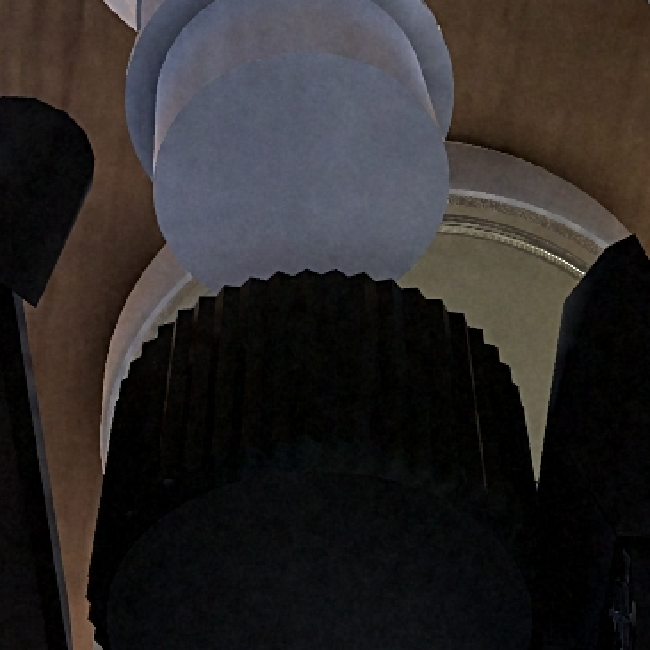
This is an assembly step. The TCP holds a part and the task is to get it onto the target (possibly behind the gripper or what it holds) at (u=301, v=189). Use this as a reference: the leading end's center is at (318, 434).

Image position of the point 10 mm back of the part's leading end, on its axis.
(318, 527)
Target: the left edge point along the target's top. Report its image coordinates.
(153, 207)
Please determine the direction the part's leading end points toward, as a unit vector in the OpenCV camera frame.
[0.03, -0.56, 0.83]
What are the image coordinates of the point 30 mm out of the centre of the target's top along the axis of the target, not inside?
(327, 385)
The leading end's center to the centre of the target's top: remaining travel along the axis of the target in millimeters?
25.2 mm
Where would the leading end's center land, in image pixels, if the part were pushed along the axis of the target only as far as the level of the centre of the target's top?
(298, 267)
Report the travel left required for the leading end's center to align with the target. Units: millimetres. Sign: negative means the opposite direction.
-1.1
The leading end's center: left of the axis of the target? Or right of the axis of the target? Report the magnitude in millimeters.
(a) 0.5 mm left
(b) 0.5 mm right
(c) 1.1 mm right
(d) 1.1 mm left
d
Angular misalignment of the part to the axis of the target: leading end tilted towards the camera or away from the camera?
Towards
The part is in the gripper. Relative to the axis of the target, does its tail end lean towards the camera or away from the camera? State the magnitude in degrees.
4° away
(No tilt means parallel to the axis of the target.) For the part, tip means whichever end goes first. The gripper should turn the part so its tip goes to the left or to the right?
So the tip goes to the left.
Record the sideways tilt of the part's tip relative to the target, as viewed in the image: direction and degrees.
Right, 5°
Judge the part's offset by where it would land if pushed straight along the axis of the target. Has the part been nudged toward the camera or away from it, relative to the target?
Away from it
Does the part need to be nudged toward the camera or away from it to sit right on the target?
Toward it
